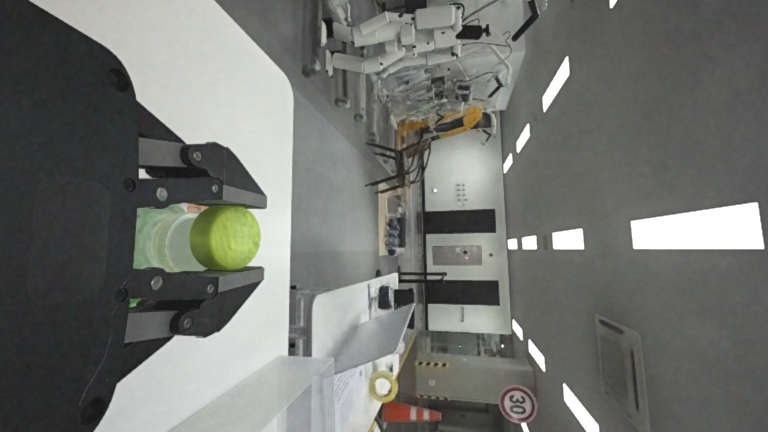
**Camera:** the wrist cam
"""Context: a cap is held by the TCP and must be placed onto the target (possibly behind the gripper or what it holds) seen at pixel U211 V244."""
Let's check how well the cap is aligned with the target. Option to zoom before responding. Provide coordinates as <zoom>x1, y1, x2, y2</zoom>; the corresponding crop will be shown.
<zoom>160, 170, 270, 280</zoom>
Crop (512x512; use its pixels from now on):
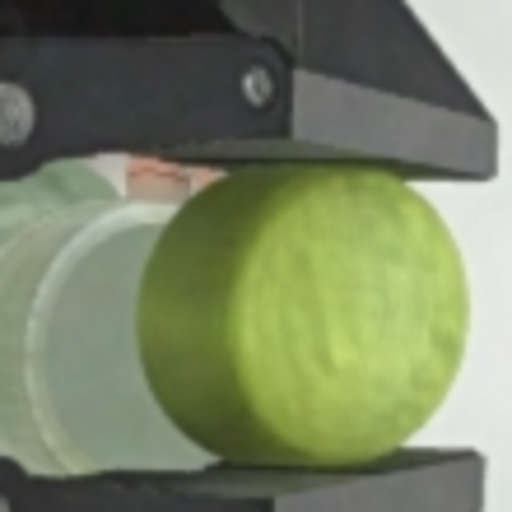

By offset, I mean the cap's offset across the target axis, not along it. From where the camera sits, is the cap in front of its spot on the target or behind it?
behind

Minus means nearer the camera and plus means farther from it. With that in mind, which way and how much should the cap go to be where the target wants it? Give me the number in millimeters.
-2 mm

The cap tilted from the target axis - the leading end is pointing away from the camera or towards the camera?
Away
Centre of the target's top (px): (241, 348)
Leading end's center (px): (280, 314)
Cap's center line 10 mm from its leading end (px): (352, 313)
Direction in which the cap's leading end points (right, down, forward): [-0.92, 0.03, 0.38]
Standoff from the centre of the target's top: 0.003 m
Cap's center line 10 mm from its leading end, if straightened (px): (366, 312)
